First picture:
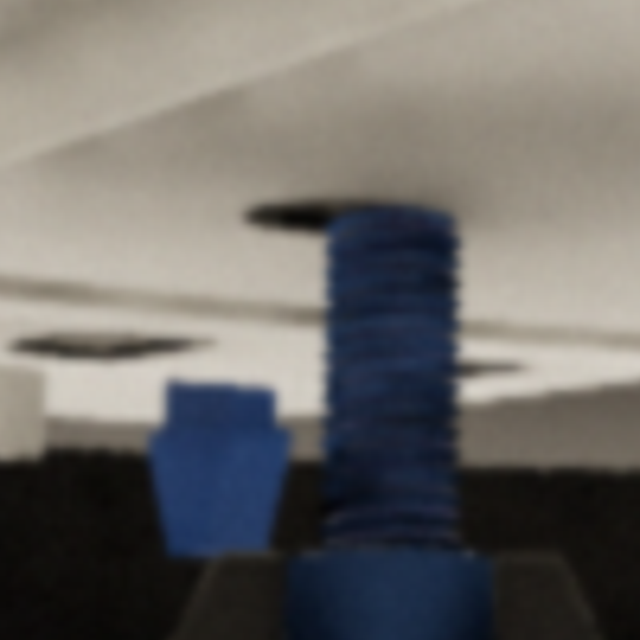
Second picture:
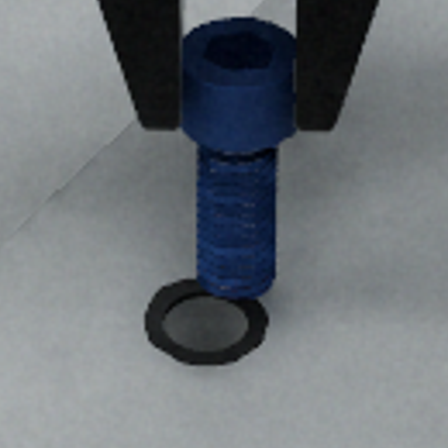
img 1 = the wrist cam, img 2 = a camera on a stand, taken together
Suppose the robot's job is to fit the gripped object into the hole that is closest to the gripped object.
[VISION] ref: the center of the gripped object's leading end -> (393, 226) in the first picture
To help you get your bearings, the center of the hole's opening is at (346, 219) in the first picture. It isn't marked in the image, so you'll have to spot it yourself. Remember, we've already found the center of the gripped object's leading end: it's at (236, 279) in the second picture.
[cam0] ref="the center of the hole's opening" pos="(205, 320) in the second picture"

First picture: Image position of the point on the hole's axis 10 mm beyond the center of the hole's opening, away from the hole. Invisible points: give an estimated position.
(344, 379)
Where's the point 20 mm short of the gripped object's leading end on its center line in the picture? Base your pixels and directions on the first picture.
(392, 556)
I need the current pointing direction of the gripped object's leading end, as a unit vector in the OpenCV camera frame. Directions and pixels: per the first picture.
[0.01, -0.88, 0.47]
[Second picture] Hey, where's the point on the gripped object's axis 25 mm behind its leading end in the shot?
(240, 79)
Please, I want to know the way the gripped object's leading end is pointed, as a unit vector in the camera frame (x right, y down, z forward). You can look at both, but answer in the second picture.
[0.00, 0.81, 0.58]
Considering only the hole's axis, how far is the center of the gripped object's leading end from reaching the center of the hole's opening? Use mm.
1.2 mm
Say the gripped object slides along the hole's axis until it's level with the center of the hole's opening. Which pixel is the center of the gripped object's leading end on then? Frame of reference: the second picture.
(236, 288)
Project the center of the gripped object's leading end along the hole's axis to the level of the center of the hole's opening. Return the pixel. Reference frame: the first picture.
(393, 206)
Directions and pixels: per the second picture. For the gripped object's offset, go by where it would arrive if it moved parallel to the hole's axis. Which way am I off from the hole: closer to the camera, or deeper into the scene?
Deeper into the scene.
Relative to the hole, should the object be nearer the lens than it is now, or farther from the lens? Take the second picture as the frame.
Nearer
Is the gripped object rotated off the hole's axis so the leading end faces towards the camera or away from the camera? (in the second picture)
Towards
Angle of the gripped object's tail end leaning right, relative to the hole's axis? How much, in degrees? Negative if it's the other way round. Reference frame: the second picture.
1
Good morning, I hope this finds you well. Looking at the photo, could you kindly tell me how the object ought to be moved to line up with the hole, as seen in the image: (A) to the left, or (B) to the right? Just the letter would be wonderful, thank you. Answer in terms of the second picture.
A
